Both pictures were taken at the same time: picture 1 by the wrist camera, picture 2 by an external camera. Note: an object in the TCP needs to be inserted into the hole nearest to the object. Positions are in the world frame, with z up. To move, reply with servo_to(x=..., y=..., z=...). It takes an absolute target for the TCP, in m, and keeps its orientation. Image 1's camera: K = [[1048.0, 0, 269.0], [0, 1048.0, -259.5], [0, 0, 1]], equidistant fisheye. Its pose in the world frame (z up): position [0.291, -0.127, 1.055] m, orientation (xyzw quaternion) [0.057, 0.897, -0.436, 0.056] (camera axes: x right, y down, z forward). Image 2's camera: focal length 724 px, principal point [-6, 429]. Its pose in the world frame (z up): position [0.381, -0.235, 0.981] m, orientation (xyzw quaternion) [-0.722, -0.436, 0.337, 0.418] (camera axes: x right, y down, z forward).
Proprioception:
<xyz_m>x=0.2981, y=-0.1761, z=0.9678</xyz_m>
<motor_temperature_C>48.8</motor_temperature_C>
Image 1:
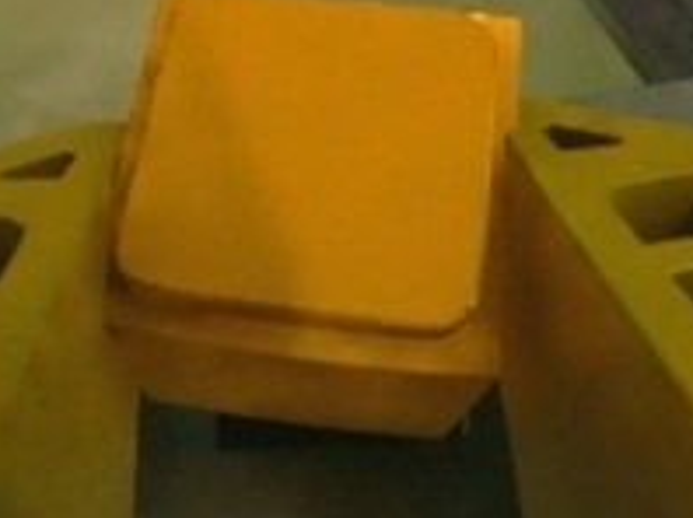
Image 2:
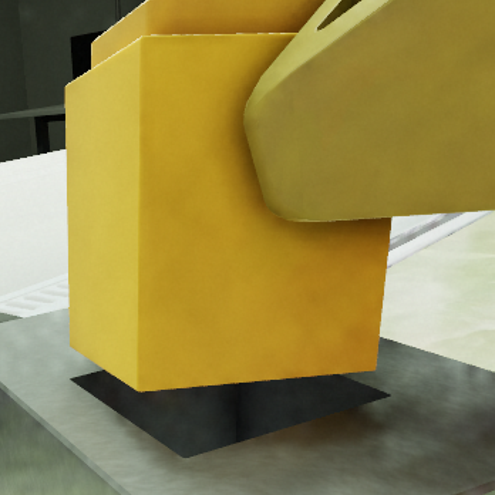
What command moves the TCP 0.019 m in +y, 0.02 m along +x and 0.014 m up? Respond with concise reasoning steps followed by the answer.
Now at x=0.2981, y=-0.1761, z=0.9678
Move by x=0.0200, y=0.0190, z=0.0140
x: 0.2981 + 0.0200 = 0.3181
y: -0.1761 + 0.0190 = -0.1571
z: 0.9678 + 0.0140 = 0.9818
Answer: servo_to(x=0.3181, y=-0.1571, z=0.9818)
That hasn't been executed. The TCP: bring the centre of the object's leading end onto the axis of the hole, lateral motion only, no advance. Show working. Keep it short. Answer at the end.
Now at x=0.2981, y=-0.1761, z=0.9678
Move by x=0.0008, y=0.0015, z=0.0000
x: 0.2981 + 0.0008 = 0.2989
y: -0.1761 + 0.0015 = -0.1746
z: 0.9678 + 0.0000 = 0.9678
Answer: servo_to(x=0.2989, y=-0.1746, z=0.9678)
